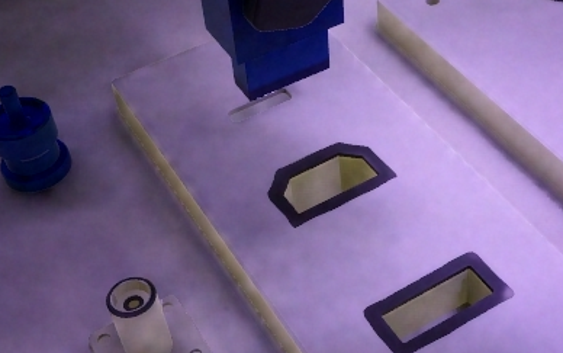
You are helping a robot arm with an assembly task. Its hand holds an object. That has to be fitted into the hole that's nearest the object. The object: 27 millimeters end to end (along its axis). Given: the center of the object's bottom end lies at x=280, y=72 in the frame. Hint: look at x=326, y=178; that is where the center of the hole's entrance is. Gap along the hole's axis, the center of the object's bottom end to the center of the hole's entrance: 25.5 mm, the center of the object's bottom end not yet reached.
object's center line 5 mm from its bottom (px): x=277, y=50
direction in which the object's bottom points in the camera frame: [0.02, 0.70, 0.72]
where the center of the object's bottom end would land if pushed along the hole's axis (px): x=294, y=171
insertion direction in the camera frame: [0.05, 0.70, 0.71]
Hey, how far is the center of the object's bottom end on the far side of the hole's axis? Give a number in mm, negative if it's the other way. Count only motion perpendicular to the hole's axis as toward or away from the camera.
3
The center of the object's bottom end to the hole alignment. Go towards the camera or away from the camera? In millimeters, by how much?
towards, 3 mm
